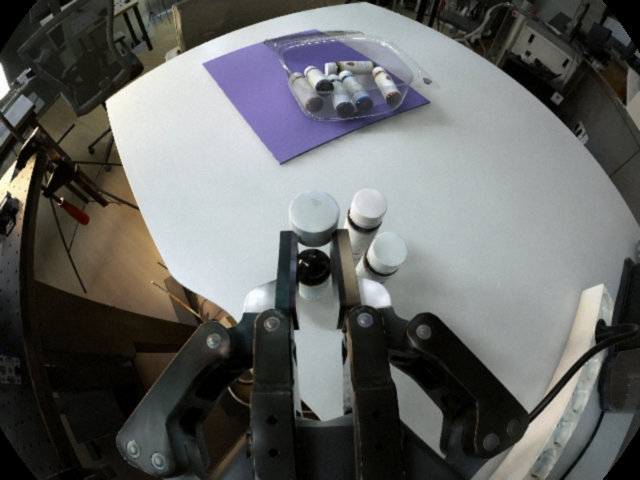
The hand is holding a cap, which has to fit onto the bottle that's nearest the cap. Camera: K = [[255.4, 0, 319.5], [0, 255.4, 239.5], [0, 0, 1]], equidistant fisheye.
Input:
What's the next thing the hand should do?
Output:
Tilt the cap's upper end 3° towards the camera, pivoting on its bottom. Shift the cap 0.6 mm left and 7.1 mm towards the camera. Then push it straight on.
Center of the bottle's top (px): (312, 262)
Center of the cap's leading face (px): (313, 226)
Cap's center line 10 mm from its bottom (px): (314, 214)
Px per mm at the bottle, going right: 1.8
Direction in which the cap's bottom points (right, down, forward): [-0.03, 0.44, 0.90]
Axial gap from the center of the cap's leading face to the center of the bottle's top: 31.5 mm
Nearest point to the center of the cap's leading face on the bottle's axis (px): (312, 240)
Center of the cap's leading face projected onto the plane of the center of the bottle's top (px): (313, 250)
